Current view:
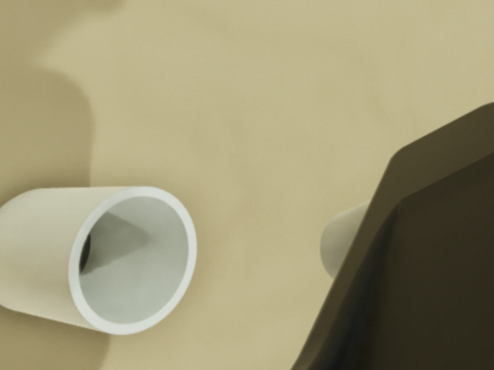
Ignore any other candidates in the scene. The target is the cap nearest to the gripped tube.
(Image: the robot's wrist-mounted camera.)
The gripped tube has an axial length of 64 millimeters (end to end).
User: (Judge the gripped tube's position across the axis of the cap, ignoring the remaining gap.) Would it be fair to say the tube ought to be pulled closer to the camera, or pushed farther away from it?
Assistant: pulled

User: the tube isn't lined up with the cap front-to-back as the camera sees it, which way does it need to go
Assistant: forward, toward the camera

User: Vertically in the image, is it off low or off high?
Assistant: High

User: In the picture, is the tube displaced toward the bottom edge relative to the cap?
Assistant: No

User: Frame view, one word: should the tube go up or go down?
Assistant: down

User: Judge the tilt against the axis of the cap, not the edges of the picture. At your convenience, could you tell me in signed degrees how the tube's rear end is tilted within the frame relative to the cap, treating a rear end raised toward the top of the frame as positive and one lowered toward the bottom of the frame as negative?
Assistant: +8°

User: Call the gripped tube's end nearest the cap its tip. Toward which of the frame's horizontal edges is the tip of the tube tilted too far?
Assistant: Toward the bottom edge

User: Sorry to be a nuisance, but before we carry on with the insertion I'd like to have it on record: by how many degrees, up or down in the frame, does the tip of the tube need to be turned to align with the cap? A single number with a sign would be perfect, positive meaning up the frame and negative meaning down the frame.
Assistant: +8°
